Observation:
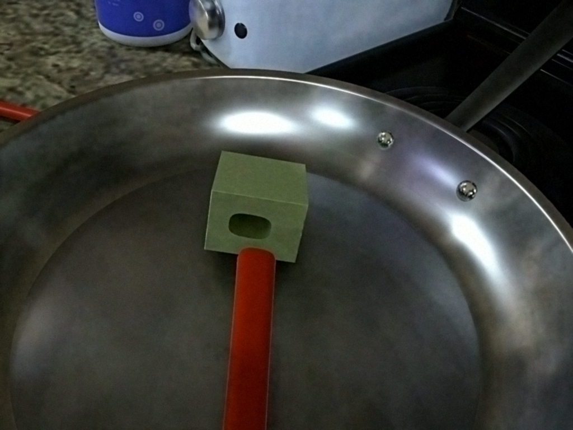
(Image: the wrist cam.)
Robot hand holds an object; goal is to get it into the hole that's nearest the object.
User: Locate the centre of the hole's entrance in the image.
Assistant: (249, 226)
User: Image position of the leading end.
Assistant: (257, 251)
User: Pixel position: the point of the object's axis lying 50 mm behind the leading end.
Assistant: (249, 348)
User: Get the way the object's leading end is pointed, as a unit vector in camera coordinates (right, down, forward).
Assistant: [0.01, -0.66, 0.76]
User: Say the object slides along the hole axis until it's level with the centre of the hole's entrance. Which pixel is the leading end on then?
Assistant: (259, 218)
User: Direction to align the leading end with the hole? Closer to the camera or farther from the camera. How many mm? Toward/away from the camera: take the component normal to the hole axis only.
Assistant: farther, 5.3 mm
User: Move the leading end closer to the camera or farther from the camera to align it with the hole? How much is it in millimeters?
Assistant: farther, 5.3 mm
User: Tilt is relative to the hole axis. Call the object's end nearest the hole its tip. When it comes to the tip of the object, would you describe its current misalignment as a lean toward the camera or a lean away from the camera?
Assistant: Toward
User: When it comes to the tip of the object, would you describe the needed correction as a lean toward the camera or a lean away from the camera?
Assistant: Away
